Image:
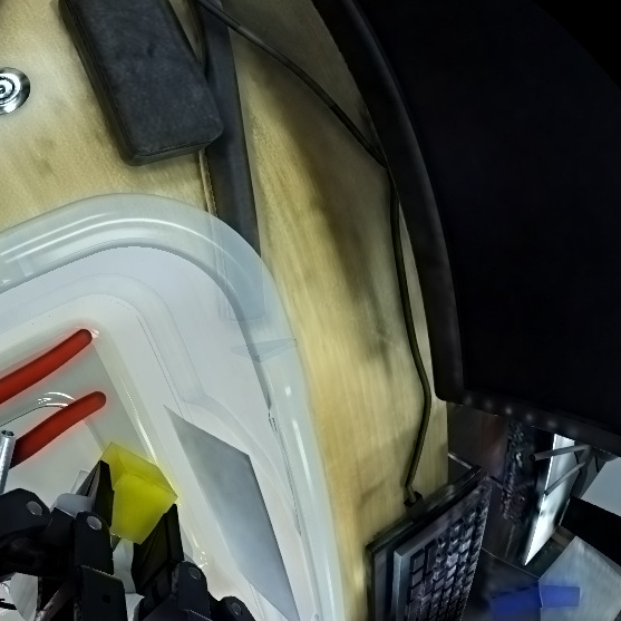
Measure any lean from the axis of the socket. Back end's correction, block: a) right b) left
b

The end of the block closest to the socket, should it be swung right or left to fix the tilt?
It should be swung right.

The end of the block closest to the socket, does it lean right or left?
It leans left.

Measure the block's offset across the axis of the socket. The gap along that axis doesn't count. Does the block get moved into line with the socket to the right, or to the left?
right

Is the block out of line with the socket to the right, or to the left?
left

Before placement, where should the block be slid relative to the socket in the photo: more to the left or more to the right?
It should be slid more to the right.

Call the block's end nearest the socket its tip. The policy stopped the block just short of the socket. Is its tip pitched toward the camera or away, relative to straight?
Its tip is pitched toward the camera.

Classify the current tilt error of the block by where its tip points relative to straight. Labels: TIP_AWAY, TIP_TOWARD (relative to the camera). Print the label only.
TIP_TOWARD

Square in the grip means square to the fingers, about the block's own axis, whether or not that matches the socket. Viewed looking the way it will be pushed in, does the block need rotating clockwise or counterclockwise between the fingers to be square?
clockwise

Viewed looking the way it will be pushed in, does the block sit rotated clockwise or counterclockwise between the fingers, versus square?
counterclockwise

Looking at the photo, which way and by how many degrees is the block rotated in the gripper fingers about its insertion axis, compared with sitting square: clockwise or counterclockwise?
counterclockwise, 11°

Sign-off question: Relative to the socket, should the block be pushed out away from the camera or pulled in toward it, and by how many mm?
Out away from the camera, 7.3 mm

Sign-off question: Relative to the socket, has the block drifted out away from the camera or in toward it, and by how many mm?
In toward the camera, 7.3 mm

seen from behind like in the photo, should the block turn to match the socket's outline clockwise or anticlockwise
clockwise

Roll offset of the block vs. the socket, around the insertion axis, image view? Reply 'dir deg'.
ccw 7
